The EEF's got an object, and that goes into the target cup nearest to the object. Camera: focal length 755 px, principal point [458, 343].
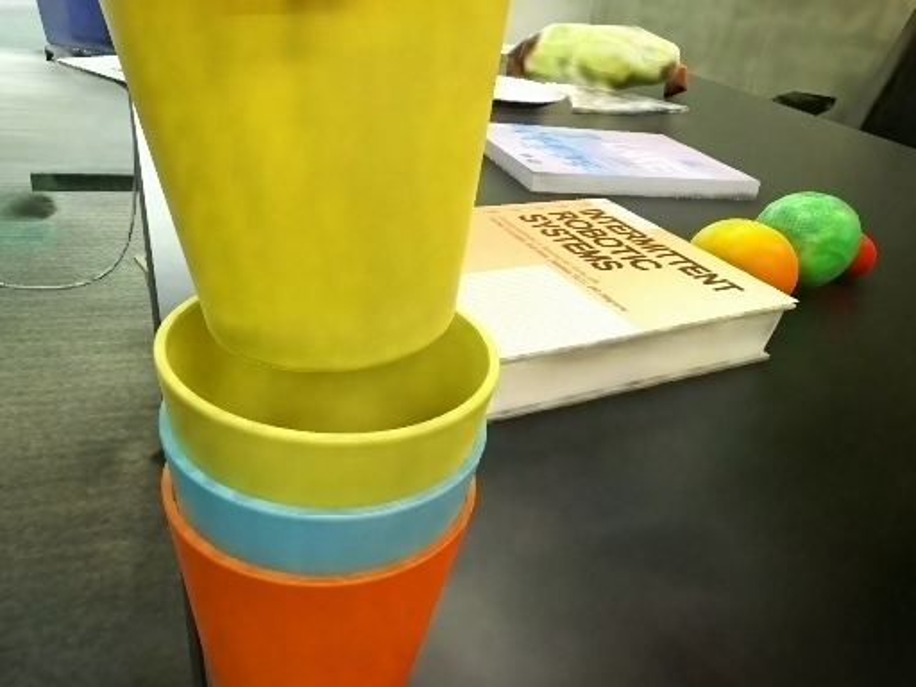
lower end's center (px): [334, 313]
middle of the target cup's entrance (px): [334, 339]
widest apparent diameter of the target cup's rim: 322 px
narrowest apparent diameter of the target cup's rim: 155 px
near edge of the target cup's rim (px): [328, 433]
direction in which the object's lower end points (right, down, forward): [-0.02, 0.87, 0.49]
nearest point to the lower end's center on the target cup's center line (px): [335, 314]
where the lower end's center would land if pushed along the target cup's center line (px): [332, 338]
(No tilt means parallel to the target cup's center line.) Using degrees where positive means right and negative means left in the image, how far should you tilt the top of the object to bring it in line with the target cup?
7°
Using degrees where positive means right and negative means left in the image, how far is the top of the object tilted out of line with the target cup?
-7°
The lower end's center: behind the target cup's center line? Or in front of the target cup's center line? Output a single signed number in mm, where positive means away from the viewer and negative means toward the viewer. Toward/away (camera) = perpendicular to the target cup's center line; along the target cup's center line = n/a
0.5
